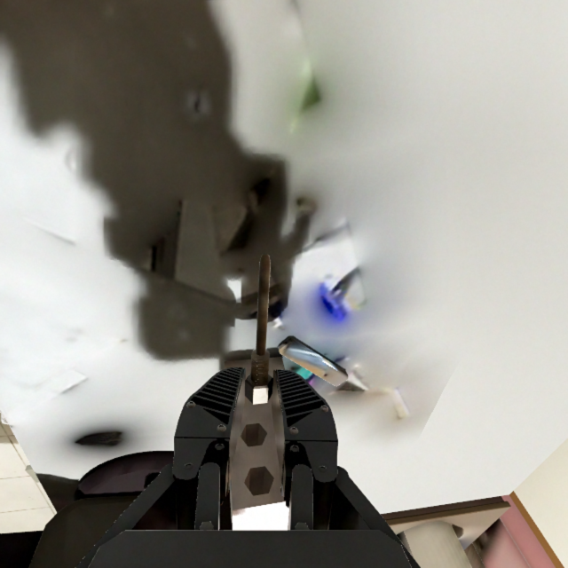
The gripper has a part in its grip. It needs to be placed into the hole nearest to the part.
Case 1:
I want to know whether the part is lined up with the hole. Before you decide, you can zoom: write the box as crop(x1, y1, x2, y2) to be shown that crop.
crop(170, 290, 390, 510)
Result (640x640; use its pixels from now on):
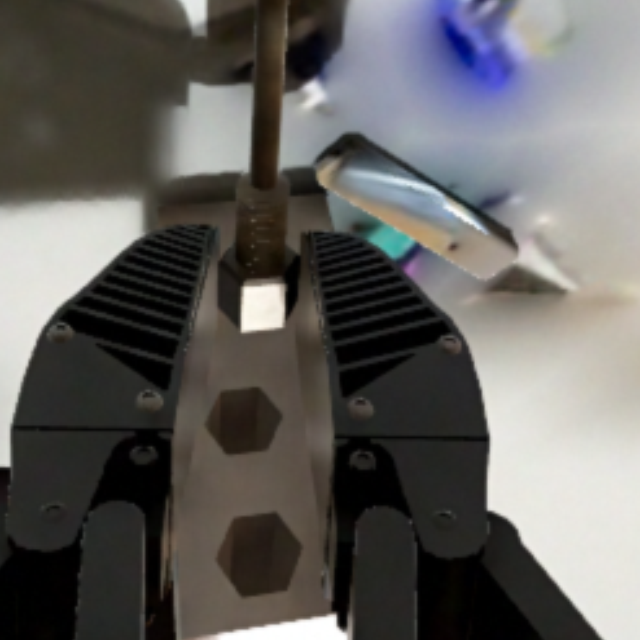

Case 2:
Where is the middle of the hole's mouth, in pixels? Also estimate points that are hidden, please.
(243, 420)

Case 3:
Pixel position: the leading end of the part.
(257, 306)

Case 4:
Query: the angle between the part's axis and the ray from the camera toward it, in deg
46°

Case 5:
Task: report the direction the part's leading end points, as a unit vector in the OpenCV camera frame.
[-0.07, 0.90, 0.44]

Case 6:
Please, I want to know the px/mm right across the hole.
4.7

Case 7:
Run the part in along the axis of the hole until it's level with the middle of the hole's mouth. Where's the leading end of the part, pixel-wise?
(251, 406)

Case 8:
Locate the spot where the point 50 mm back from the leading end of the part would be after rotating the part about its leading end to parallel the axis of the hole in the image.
(268, 122)

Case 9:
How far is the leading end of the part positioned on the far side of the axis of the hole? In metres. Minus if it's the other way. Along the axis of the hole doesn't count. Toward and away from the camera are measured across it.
+0.0033

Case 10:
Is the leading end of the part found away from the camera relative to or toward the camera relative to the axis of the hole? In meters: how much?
Away, 0.0033 m

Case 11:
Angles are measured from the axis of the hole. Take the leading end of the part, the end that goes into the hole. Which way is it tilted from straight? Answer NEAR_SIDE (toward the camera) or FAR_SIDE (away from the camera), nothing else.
NEAR_SIDE

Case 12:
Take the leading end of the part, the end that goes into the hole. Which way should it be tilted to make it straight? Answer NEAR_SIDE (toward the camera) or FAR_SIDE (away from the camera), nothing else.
FAR_SIDE
